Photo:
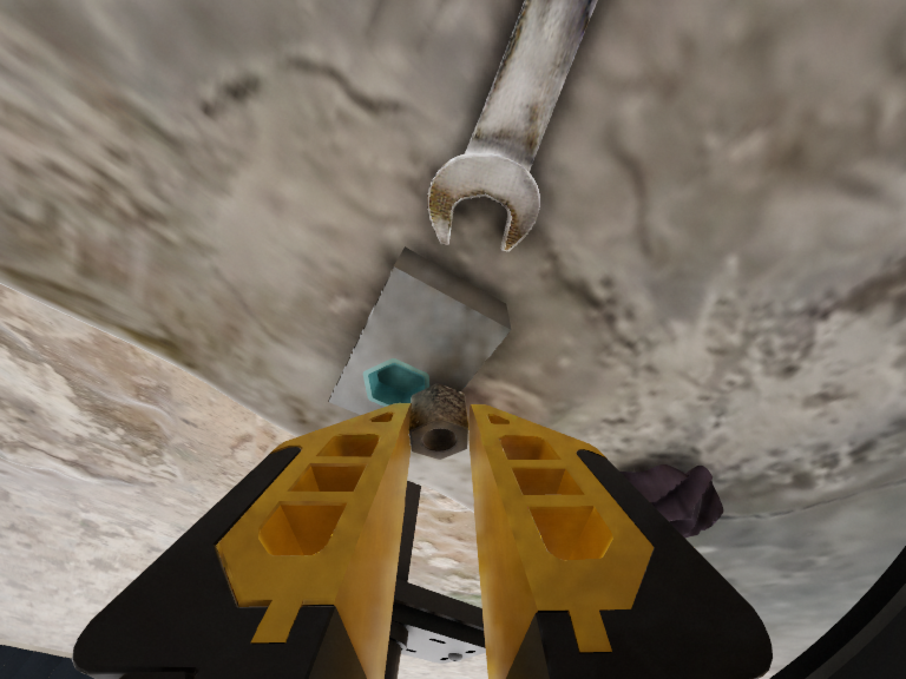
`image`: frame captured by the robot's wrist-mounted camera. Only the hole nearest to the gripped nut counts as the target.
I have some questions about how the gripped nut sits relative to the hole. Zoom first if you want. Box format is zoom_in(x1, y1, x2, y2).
zoom_in(350, 300, 560, 510)
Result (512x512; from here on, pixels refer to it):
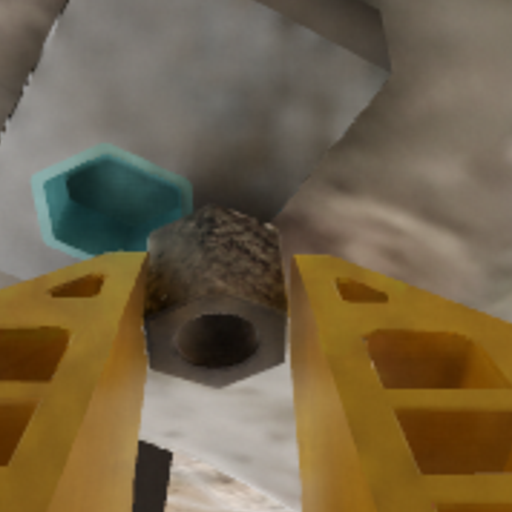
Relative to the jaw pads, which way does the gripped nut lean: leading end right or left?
Left
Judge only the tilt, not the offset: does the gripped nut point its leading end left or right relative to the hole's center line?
Left
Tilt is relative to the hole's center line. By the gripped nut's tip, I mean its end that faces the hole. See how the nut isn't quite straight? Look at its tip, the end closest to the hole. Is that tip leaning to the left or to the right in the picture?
Left
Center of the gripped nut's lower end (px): (214, 257)
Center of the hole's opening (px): (114, 213)
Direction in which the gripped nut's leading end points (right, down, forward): [-0.06, -0.57, 0.82]
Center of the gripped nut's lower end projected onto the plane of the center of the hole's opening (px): (216, 242)
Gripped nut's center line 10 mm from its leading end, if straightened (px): (207, 315)
